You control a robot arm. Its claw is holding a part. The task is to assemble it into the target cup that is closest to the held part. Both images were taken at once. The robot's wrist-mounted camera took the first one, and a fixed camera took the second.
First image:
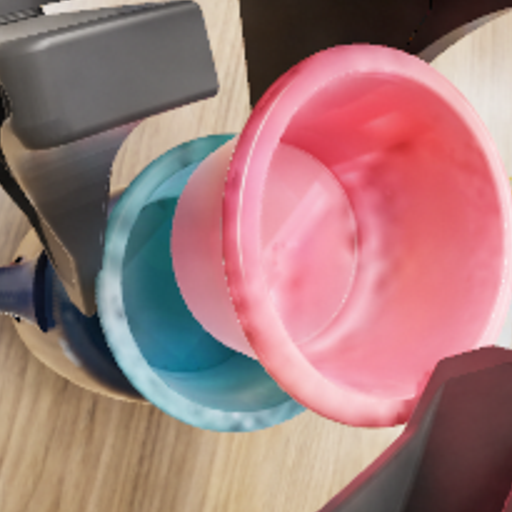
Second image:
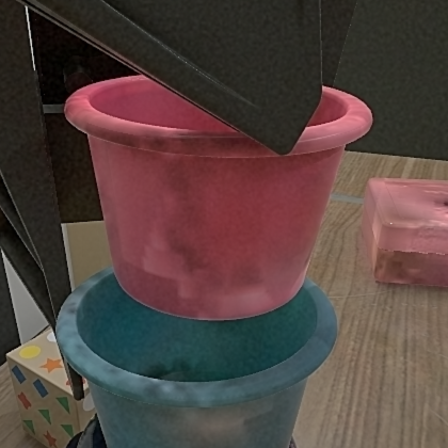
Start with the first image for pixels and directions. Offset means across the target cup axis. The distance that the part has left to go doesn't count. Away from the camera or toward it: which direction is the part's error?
Away from the camera.

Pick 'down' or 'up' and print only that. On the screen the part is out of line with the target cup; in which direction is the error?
up

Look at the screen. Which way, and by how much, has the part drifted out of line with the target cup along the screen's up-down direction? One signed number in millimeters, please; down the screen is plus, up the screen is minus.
-8.5 mm

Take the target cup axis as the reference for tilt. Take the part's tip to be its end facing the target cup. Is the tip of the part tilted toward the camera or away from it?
toward

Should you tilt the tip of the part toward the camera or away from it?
away

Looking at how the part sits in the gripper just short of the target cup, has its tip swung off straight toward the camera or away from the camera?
Its tip has swung 2° toward the camera.
